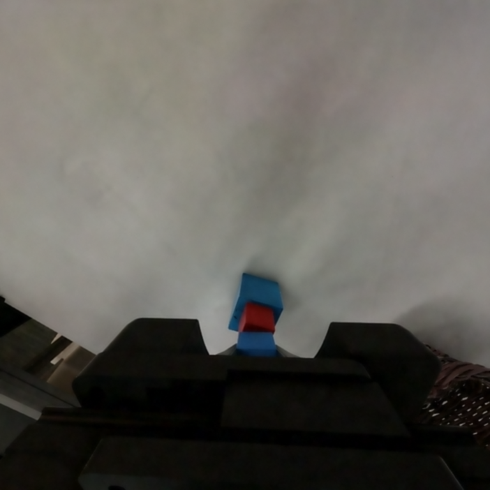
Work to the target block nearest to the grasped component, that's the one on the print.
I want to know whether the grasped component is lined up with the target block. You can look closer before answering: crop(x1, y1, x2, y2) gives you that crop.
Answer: crop(220, 290, 320, 390)
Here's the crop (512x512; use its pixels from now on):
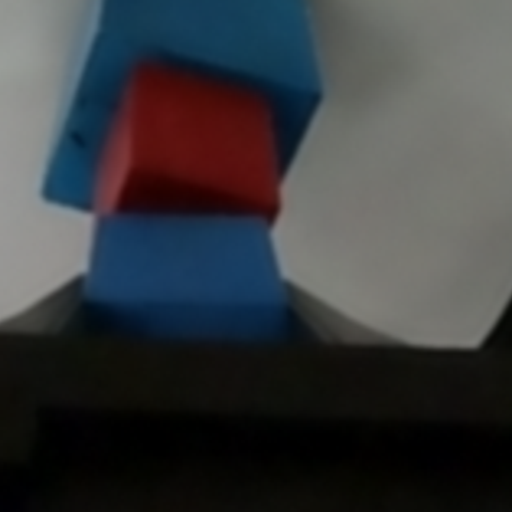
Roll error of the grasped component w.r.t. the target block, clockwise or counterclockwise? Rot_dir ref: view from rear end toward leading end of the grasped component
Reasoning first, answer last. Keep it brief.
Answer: Across its leading end, its midline runs from (96, 299) to (267, 303)
Matched to the target block, that would run from (100, 272) to (264, 331)
So it's rolled about 18° counterclockwise
Answer: Counterclockwise
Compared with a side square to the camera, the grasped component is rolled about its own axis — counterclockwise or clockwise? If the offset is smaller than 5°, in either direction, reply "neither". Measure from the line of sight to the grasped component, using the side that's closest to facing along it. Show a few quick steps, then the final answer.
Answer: Across its leading end, its midline runs from (96, 299) to (267, 303)
Square to the camera, that would run from (96, 301) to (267, 301)
So it's rolled about 1° clockwise
Answer: neither
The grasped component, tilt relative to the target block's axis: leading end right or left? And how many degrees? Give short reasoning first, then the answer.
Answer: Leading end at (181, 301)
10 mm back along its center line: (182, 335)
If it were straight, that would be at (181, 359)
The difference has a component of 1.0 px right
At about 6.26 px/mm, that's 1.0 / 6.26 = 0.2 mm
Its rear end leans asin(0.2 / 10) = 1° that way, so its leading end points left
Answer: 1° left
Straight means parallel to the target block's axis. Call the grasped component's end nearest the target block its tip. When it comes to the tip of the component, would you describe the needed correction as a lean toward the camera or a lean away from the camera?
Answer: Toward
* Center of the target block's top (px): (181, 245)
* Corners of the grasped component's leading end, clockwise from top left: (96, 211), (266, 215), (269, 393), (96, 388)
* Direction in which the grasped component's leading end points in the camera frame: [0.05, 0.07, 1.00]
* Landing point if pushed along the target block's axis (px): (181, 246)
